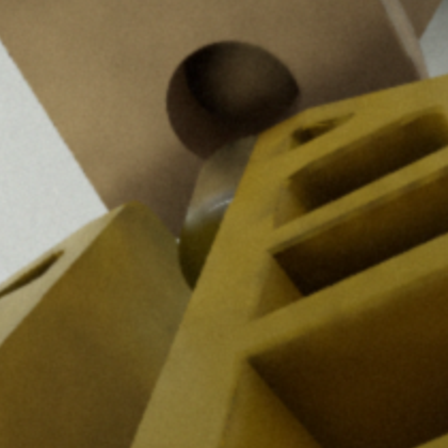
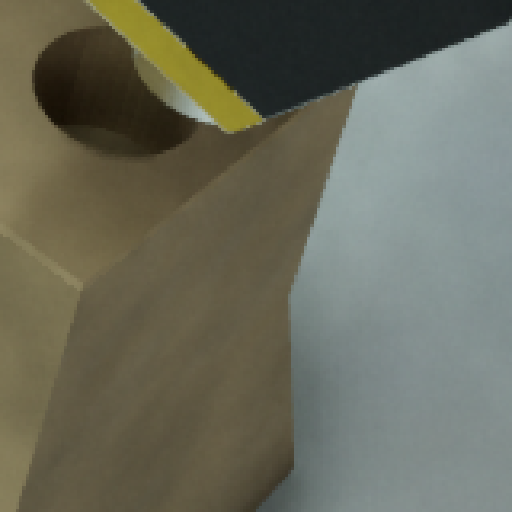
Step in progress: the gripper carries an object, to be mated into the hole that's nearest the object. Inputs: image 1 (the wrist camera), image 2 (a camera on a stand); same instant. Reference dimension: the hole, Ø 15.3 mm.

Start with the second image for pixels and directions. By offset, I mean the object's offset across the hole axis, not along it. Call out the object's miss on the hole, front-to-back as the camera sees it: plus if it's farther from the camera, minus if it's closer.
-3 mm

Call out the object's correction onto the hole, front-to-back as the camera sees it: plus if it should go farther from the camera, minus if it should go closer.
+3 mm

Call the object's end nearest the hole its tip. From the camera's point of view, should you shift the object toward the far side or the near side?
The far side

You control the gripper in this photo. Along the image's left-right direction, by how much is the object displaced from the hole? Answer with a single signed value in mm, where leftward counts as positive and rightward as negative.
-7 mm

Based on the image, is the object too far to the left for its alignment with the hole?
No
